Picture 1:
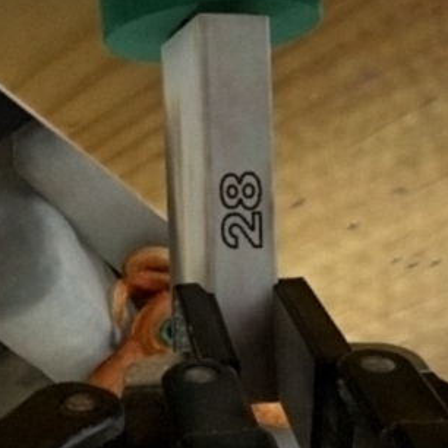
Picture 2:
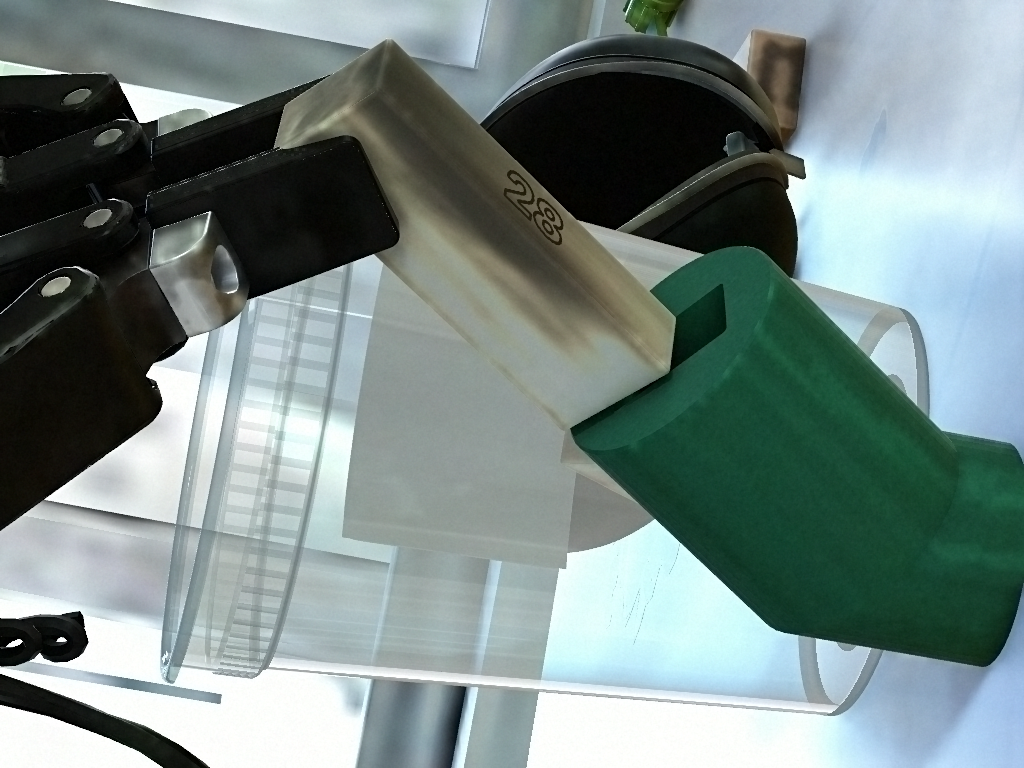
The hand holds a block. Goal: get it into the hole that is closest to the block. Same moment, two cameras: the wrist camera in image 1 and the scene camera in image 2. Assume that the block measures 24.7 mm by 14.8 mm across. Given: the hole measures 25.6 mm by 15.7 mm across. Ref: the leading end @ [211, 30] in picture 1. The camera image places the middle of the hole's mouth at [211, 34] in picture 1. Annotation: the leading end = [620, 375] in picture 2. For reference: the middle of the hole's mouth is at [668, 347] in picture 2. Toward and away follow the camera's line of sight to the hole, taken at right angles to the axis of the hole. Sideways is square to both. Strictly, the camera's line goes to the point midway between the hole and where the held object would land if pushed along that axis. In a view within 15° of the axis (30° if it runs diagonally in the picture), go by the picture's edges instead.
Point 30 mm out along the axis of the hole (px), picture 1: [223, 173]
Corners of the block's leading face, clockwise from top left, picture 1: [159, 45], [197, 11], [270, 13], [224, 46]
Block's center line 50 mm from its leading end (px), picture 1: [220, 275]
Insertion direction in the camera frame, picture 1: [-0.09, -1.00, -0.03]
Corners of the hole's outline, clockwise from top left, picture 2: [612, 363], [723, 281], [727, 329], [613, 412]
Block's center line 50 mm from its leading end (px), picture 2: [430, 193]
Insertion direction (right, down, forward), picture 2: [0.67, 0.63, 0.40]
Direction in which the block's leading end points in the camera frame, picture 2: [0.65, 0.61, 0.45]
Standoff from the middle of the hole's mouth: 1.8 mm
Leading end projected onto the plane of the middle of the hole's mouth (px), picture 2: [627, 382]
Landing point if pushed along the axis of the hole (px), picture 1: [211, 21]
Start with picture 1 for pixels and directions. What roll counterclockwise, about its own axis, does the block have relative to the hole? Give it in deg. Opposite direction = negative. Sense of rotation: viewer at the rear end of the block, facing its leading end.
-11
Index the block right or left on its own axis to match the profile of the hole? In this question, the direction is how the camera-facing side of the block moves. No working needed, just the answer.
Left
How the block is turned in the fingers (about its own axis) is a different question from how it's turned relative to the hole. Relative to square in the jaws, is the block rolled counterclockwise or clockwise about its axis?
Clockwise
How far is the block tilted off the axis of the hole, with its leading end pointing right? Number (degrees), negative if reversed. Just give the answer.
3
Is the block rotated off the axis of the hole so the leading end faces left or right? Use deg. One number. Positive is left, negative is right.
-3
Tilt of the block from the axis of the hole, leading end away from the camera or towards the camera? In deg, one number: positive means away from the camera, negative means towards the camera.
-1
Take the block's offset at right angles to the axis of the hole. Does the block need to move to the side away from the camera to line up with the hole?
Yes
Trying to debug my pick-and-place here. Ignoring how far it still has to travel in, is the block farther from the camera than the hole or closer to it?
Closer
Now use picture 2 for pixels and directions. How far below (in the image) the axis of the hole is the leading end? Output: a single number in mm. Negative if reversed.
9.4
